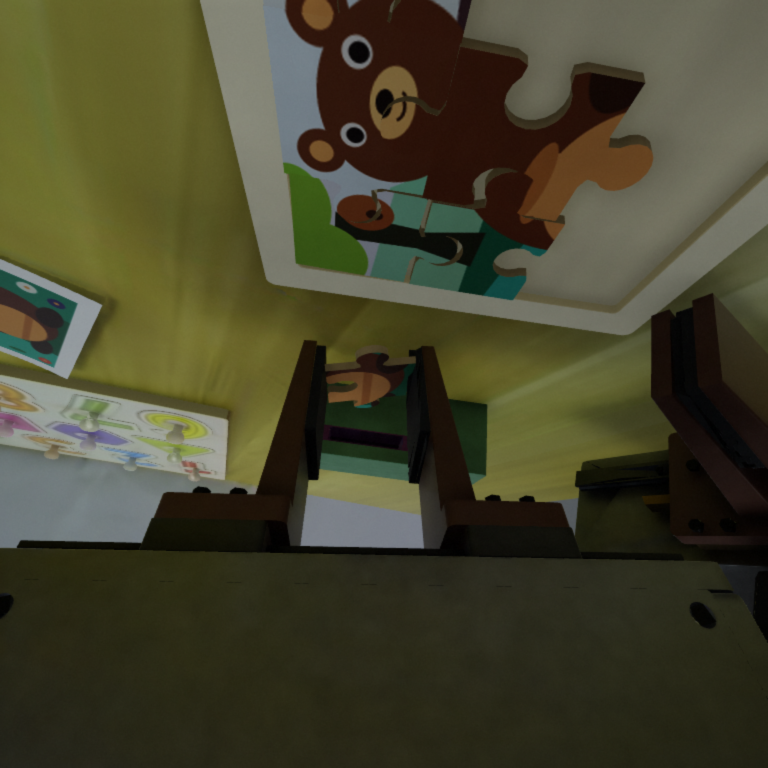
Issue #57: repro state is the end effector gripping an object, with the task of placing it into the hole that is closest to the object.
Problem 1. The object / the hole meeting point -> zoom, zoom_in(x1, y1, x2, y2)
zoom_in(270, 330, 460, 520)
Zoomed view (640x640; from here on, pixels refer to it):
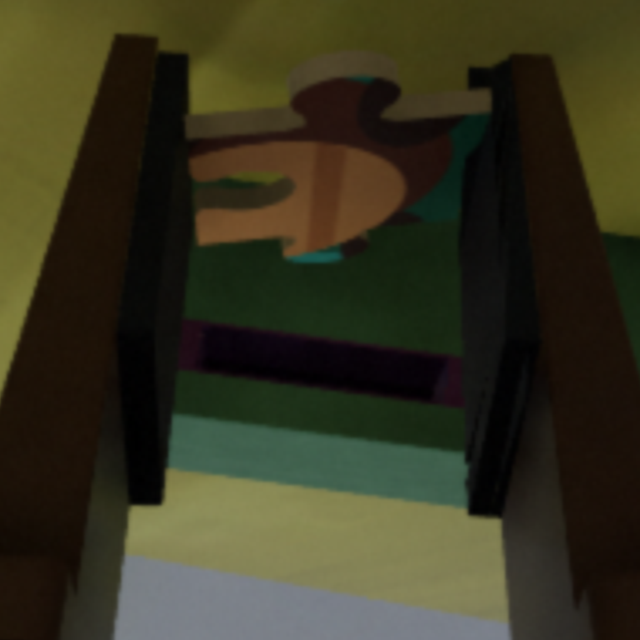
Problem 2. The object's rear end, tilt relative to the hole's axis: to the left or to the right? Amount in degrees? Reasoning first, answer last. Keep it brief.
Leading end at (323, 252)
50 mm back along its center line: (347, 63)
If it were straight, that would be at (359, 54)
The difference has a component of 10.3 px to the left
At about 11.41 px/mm, that's 10.3 / 11.41 = 0.9 mm
Its rear end leans asin(0.9 / 50) = 1° that way, so its leading end points to the right
Answer: 1 degree left
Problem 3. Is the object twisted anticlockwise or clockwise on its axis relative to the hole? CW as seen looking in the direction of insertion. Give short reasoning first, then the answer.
Across its leading end, its midline runs from (292, 255) to (353, 249)
Matched to the hole, that would run from (292, 248) to (353, 256)
So it's rolled about 14° anticlockwise
Answer: Anticlockwise
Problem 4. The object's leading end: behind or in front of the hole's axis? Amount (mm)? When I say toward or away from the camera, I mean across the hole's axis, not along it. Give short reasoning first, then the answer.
Leading end at (323, 252), hole at (323, 363)
Gap along the axis ≈ 20.7 mm
Pushed straight in, it lands at (313, 307)
Its miss has a component of 52.8 px away from the viewer
Scale that way ≈ 7.34 px/mm
Offset = 52.8 / 7.34 = 7.2 mm
Answer: 7.2 mm behind
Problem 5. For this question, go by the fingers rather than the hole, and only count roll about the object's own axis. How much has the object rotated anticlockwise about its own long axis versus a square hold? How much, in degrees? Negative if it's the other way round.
9
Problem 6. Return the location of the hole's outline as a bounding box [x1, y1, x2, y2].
[195, 324, 449, 402]
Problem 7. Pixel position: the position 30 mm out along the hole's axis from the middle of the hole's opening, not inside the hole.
(340, 287)
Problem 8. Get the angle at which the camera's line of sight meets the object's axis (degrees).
19
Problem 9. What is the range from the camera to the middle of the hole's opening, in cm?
19.3 cm
